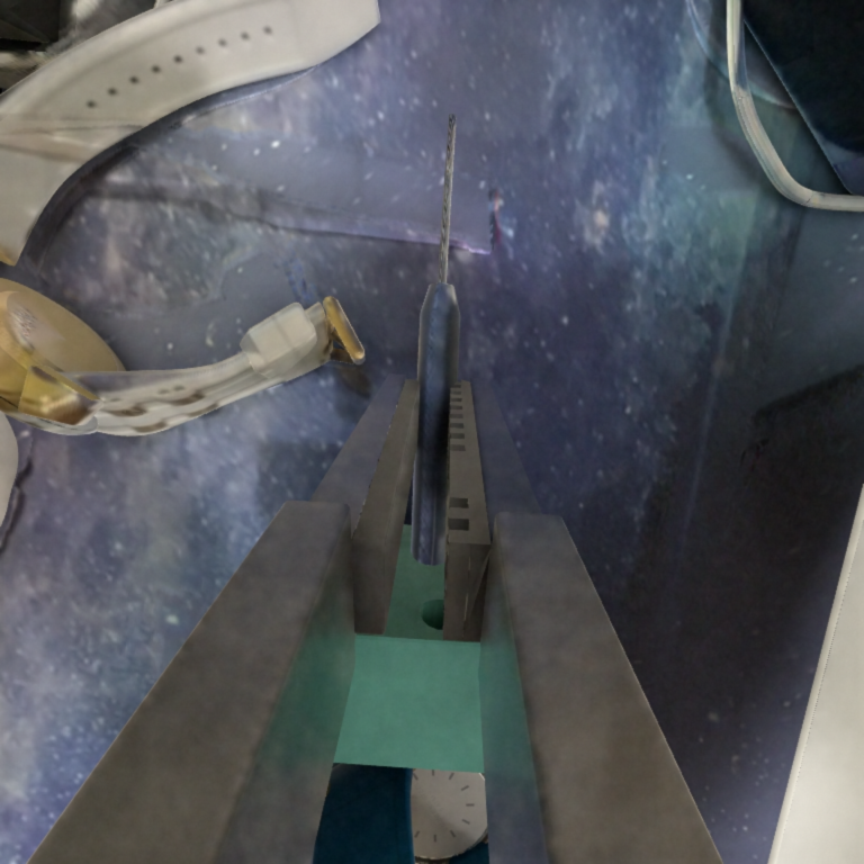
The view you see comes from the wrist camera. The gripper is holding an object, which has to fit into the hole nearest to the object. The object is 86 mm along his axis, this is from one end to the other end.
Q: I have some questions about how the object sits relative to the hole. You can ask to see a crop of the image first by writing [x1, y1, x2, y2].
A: [240, 240, 670, 670]
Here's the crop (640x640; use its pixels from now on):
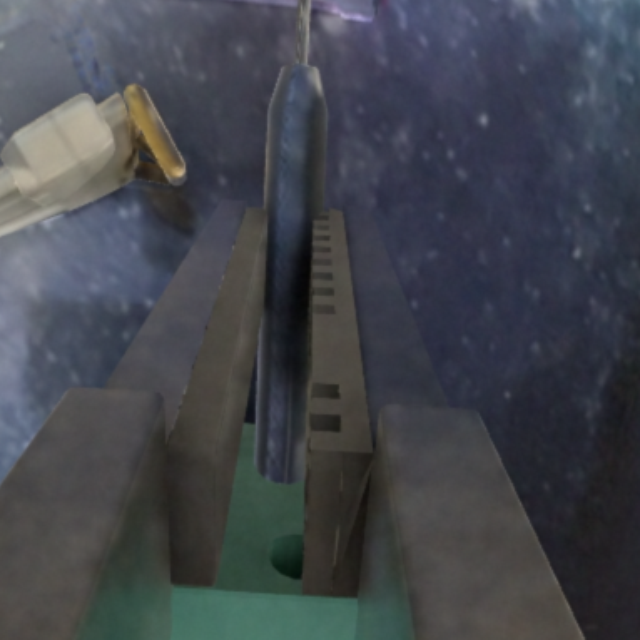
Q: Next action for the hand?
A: Shift the object 2.8 mm right. Then slide it straight in.
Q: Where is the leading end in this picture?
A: [284, 470]
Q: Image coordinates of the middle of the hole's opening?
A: [299, 555]
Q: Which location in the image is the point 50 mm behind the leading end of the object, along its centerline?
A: [300, 101]
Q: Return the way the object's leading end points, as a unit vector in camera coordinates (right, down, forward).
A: [-0.04, 0.99, 0.11]
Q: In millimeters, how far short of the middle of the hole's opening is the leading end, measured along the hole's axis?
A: 12.0 mm
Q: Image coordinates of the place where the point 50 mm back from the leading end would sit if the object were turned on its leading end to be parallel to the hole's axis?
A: [305, 102]
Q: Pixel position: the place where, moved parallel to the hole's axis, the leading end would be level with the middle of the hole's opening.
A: [279, 553]
